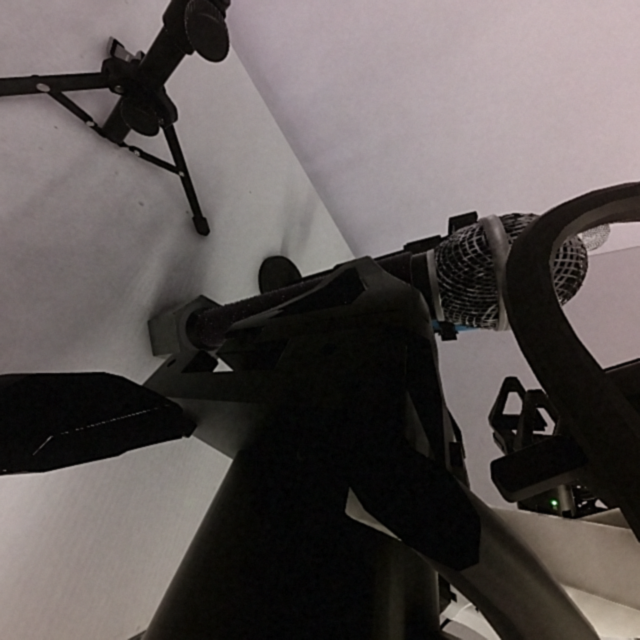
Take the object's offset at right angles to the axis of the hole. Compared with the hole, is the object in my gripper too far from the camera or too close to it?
It's too far from the camera.

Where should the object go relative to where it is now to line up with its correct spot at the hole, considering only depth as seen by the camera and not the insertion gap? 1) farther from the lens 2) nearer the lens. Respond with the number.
2
